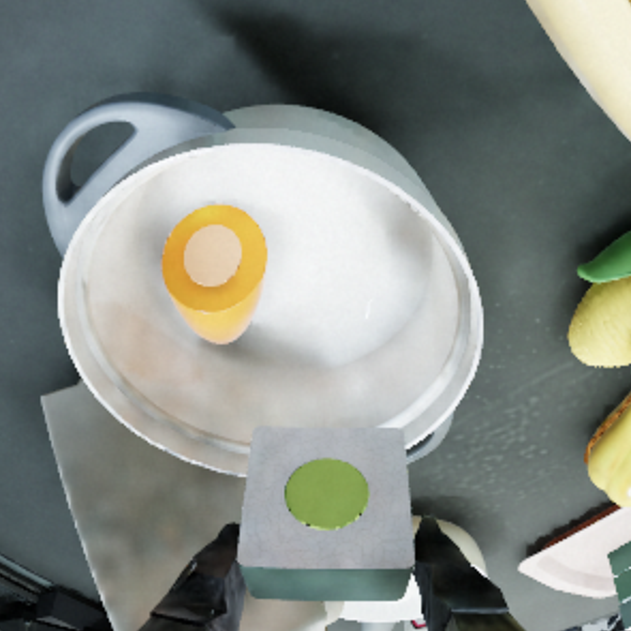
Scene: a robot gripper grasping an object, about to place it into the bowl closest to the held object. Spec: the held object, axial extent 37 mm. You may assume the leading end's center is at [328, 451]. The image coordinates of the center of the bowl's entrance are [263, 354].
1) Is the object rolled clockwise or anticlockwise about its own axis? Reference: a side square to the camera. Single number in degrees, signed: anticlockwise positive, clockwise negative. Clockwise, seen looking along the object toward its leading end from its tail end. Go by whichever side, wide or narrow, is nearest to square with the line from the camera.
+1

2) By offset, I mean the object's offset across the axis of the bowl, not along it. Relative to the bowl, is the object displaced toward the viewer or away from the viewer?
Away from the viewer

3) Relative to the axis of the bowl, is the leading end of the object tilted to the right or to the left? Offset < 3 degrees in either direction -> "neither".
neither

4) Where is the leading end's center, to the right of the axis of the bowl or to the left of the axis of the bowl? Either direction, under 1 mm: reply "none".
Right

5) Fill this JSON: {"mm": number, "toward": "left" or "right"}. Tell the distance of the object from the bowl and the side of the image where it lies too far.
{"mm": 19.0, "toward": "right"}

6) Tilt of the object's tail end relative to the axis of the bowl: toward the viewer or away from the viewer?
Away
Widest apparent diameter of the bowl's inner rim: 415 px
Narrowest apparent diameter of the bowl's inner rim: 321 px
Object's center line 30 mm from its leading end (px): [326, 558]
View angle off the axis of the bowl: 43 degrees
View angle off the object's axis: 55 degrees
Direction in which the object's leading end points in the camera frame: [-0.01, -0.65, 0.76]
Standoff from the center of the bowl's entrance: 20.2 mm
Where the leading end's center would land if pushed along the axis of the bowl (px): [330, 394]
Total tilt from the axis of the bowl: 2 degrees
